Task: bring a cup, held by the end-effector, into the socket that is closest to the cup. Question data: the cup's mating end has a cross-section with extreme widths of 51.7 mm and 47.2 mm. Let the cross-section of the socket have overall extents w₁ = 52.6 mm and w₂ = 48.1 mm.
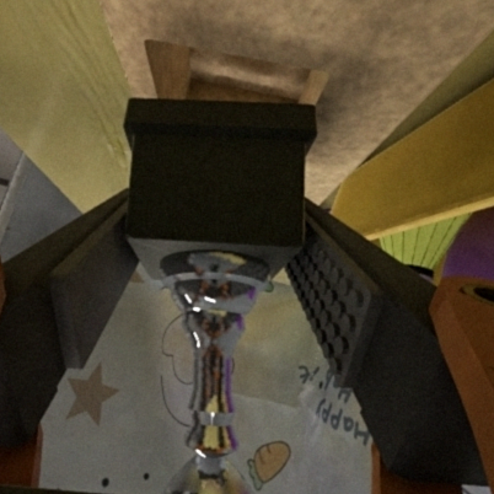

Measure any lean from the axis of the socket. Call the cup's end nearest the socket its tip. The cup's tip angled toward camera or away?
away

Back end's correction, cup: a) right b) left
b

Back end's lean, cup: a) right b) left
a

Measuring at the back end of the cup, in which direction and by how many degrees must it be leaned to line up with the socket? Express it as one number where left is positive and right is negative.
+11°
